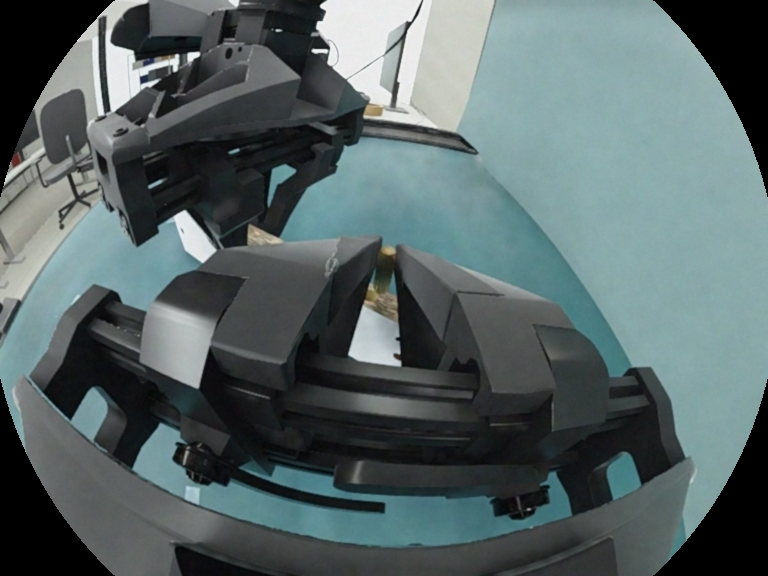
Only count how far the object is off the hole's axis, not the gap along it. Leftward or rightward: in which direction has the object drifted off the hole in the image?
Rightward

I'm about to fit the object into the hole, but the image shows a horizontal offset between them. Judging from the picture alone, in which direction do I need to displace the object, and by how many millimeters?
Left, 4.6 mm.

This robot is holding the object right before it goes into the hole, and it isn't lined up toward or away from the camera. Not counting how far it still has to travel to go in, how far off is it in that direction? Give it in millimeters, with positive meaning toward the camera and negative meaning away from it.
+1.7 mm

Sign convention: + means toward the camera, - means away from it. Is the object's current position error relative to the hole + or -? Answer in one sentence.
The error is +.
